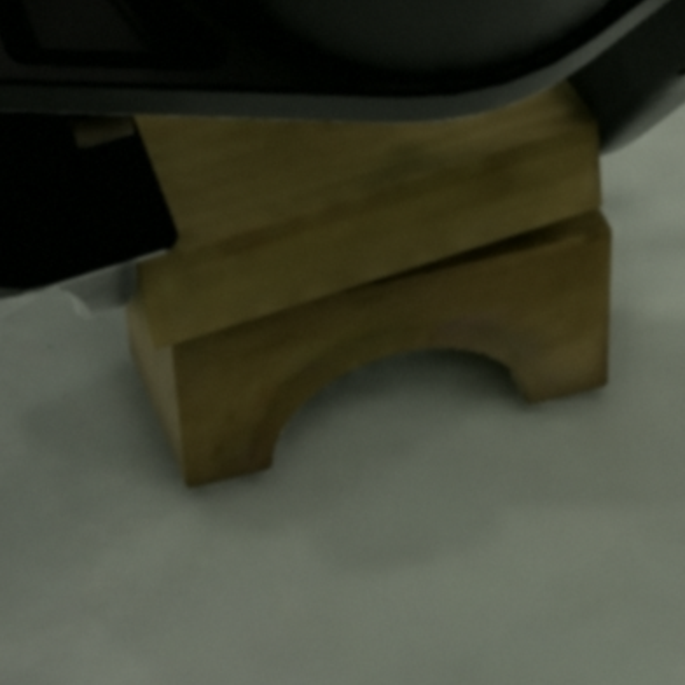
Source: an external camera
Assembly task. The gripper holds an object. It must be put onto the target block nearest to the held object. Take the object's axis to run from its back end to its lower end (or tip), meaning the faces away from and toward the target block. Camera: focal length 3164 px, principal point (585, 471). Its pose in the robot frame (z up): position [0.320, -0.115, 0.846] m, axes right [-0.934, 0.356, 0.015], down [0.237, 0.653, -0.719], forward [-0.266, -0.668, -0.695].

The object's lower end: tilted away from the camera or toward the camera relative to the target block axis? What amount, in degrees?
away, 1 degree
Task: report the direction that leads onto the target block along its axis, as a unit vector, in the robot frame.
[0.00, 0.00, -1.00]
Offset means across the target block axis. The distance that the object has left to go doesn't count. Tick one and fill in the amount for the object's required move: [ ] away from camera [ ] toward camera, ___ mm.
Away from camera, 6.6 mm
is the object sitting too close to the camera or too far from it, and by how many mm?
too close to the camera, 6.6 mm
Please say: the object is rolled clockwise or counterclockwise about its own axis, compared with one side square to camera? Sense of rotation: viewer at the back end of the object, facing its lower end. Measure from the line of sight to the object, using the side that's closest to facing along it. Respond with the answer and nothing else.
counterclockwise
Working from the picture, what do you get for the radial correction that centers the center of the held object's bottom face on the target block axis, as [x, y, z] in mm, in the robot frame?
[-4.0, -5.7, 0.0]
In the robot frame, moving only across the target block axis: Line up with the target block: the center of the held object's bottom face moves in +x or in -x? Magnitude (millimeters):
-x, 4.0 mm
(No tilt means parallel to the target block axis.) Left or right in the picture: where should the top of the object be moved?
Right
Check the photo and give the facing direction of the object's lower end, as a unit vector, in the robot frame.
[-0.07, 0.00, -1.00]
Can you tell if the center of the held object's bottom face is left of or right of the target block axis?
left
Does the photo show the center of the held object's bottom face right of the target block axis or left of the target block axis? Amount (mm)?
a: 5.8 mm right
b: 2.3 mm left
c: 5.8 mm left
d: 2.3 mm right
b
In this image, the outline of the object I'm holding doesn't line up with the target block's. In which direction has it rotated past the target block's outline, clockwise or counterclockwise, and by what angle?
Counterclockwise, 3°.
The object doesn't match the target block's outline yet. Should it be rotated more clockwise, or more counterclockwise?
It should be rotated more clockwise.
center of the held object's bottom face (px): (343, 211)
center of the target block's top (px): (361, 210)
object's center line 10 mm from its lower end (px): (335, 151)
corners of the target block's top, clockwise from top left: (108, 192), (537, 98), (616, 229), (168, 333)
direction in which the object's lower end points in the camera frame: [0.05, 0.70, 0.71]
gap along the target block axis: 5.3 mm
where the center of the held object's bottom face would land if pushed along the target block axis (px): (345, 243)
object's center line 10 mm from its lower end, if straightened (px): (340, 150)
